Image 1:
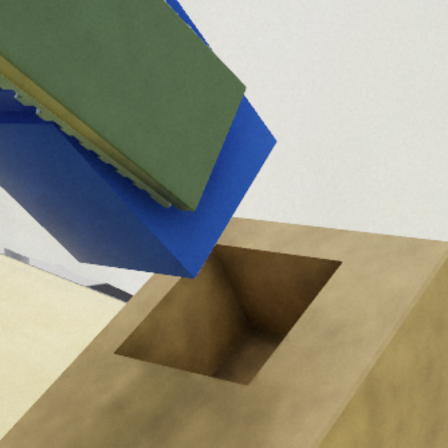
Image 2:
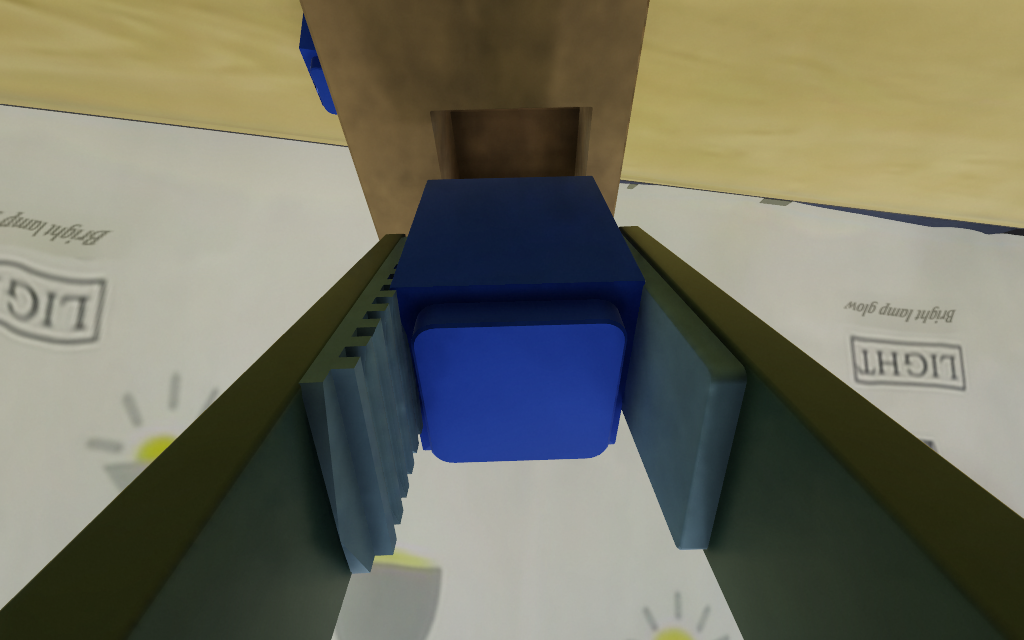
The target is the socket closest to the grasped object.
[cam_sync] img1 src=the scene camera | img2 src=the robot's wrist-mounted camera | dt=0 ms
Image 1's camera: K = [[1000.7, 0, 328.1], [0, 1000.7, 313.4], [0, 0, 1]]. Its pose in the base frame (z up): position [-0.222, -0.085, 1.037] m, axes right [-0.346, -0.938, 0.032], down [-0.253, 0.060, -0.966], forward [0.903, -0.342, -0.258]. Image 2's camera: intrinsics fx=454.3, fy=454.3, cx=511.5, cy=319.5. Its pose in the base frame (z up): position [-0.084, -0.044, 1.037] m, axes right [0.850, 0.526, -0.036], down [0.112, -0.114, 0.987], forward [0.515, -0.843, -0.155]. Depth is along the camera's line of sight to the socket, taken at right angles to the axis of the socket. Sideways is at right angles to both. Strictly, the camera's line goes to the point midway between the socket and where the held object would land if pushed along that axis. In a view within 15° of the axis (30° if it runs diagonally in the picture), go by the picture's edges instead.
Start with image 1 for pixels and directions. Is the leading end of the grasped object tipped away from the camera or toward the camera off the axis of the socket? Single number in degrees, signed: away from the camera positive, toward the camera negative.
6
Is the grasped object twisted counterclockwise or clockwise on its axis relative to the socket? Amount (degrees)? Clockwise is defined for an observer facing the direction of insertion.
clockwise, 1°
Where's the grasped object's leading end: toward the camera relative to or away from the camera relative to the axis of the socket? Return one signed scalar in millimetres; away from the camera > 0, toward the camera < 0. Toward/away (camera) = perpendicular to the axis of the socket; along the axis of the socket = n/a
0.2
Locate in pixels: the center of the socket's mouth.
(228, 307)
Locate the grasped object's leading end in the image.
(176, 203)
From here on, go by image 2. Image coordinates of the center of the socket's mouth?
(513, 180)
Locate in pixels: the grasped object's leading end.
(511, 251)
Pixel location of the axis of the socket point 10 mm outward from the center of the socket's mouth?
(512, 204)
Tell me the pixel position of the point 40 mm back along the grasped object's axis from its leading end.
(519, 384)
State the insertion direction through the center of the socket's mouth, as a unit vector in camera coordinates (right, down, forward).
[0.02, -0.76, 0.65]
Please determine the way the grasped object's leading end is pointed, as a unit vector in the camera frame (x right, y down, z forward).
[-0.03, -0.59, 0.80]
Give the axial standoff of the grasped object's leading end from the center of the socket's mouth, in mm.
26.7 mm
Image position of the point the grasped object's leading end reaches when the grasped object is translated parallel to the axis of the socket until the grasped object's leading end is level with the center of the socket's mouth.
(514, 180)
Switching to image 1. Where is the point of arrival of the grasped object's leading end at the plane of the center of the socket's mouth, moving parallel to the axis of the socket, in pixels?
(227, 307)
